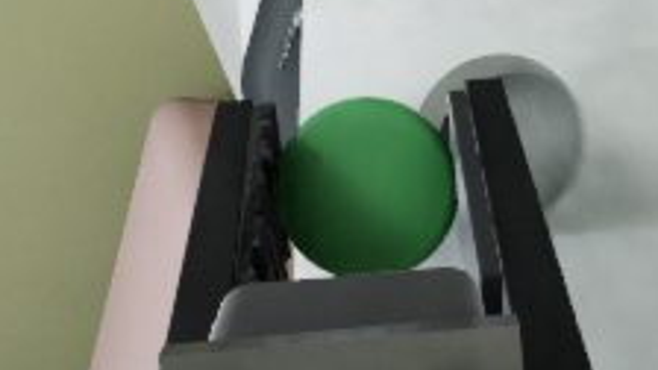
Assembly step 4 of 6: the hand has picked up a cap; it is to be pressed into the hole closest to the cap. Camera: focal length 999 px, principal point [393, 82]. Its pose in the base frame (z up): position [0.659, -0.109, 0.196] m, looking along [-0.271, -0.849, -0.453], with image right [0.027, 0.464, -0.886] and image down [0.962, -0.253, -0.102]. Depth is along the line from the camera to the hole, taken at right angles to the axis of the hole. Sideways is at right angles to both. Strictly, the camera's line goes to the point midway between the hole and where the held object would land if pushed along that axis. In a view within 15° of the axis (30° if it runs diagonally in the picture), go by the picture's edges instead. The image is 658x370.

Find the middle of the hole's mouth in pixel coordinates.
[494, 138]
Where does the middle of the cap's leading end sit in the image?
[371, 178]
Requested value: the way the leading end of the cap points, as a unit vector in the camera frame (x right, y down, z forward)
[0.01, 0.02, 1.00]
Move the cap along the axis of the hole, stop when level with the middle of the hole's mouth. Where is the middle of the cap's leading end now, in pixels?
[390, 186]
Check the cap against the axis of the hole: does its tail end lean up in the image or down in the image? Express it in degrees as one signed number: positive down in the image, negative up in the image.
+2
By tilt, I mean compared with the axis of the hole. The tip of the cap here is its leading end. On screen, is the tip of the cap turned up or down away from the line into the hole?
up
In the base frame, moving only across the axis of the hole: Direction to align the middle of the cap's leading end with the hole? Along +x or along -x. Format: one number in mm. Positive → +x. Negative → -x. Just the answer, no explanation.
-8
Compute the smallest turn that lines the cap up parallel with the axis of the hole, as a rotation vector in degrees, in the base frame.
[19, -11, 10]
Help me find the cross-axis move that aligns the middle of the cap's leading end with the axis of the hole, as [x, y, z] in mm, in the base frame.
[-7.7, 17.0, -15.0]
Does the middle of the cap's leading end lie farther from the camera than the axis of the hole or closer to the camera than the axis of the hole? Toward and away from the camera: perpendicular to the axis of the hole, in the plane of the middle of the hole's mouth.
Farther
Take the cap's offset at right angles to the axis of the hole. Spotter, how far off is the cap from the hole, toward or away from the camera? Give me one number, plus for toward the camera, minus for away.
-15 mm
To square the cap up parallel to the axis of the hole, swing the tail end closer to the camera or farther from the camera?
Farther
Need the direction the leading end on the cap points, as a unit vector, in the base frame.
[-0.26, -0.85, -0.47]
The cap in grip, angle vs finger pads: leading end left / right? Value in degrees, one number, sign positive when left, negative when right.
-1
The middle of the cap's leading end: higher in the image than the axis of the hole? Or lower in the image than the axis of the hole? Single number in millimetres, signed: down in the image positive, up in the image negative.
+19
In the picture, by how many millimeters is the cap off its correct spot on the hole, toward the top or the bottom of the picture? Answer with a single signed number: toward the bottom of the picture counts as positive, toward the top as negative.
+19 mm
